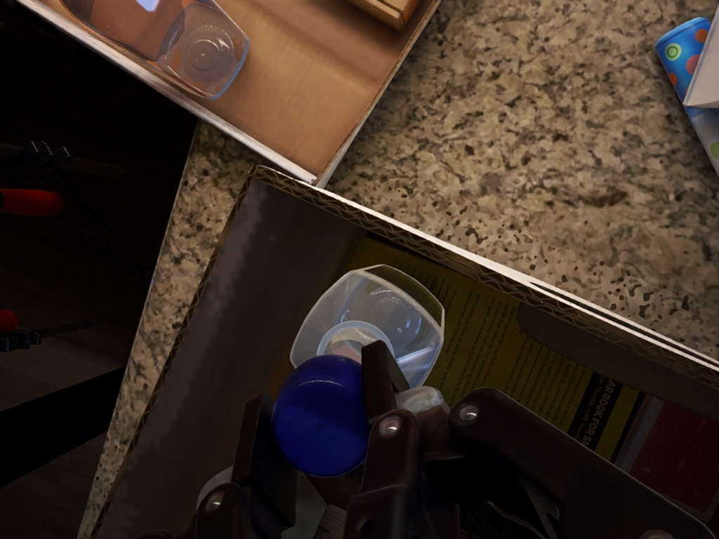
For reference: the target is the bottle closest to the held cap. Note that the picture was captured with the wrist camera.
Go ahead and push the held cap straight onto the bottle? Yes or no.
No. Tilt the held cap's rear end 3.6° to the left and 7.3° toward the top of the picture, pivoting on its leading end. Shift the held cap 3.2 mm to the left. Then push it straight on.
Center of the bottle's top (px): (347, 369)
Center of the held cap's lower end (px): (332, 400)
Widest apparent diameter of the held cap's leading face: 98 px
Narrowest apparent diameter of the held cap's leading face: 92 px
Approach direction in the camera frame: [0.15, -0.03, 0.99]
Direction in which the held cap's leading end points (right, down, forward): [0.08, -0.16, 0.98]
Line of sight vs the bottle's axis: 15.0°
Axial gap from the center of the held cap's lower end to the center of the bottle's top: 46.6 mm
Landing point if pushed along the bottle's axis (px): (355, 369)
